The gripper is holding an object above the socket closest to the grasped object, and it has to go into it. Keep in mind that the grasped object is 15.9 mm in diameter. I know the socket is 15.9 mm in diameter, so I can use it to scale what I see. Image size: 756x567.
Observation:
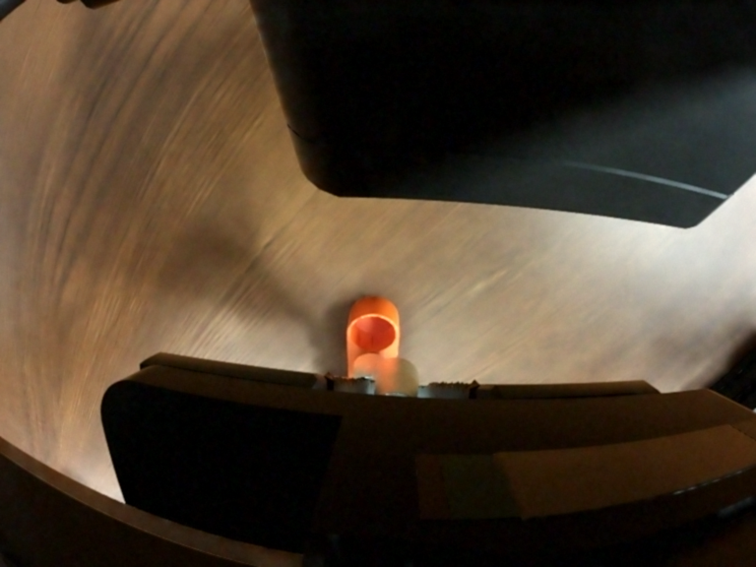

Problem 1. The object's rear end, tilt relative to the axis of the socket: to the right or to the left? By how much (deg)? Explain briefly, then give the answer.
Leading end at (395, 376)
10 mm back along its center line: (395, 393)
If it were straight, that would be at (395, 398)
The difference has a component of 0.9 px to the left
At about 3.14 px/mm, that's 0.9 / 3.14 = 0.3 mm
Its rear end leans asin(0.3 / 10) = 2° that way, so its leading end points to the right
Final answer: left, 2°
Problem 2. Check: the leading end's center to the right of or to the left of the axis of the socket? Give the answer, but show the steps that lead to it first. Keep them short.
Leading end at (395, 376), socket at (372, 334)
Gap along the axis ≈ 12.9 mm
Pushed straight in, it lands at (395, 351)
Its miss has a component of 22.3 px to the right
Scale that way ≈ 2.78 px/mm
Offset = 22.3 / 2.78 = 8.0 mm
Final answer: right
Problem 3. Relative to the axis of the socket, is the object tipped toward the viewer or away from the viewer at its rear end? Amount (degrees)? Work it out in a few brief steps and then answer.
Leading end at (395, 376)
10 mm back along its center line: (395, 393)
If it were straight, that would be at (395, 398)
The difference has a component of 5.0 px toward the viewer
At about 2.03 px/mm, that's 5.0 / 2.03 = 2.5 mm
Its rear end leans asin(2.5 / 10) = 14° that way, so its leading end points away from the viewer
Final answer: toward, 14°
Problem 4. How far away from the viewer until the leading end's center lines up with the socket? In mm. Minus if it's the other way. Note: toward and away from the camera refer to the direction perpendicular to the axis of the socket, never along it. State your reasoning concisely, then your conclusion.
Leading end at (395, 376), socket at (372, 334)
Gap along the axis ≈ 12.9 mm
Pushed straight in, it lands at (395, 351)
Its miss has a component of 16.9 px away from the viewer
Scale that way ≈ 2.09 px/mm
Offset = 16.9 / 2.09 = 8.1 mm
Final answer: -8.1
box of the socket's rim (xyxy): [350, 316, 395, 351]
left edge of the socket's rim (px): (350, 334)
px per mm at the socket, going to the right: 2.8
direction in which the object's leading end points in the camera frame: [0.05, -0.30, 0.95]
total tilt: 14°
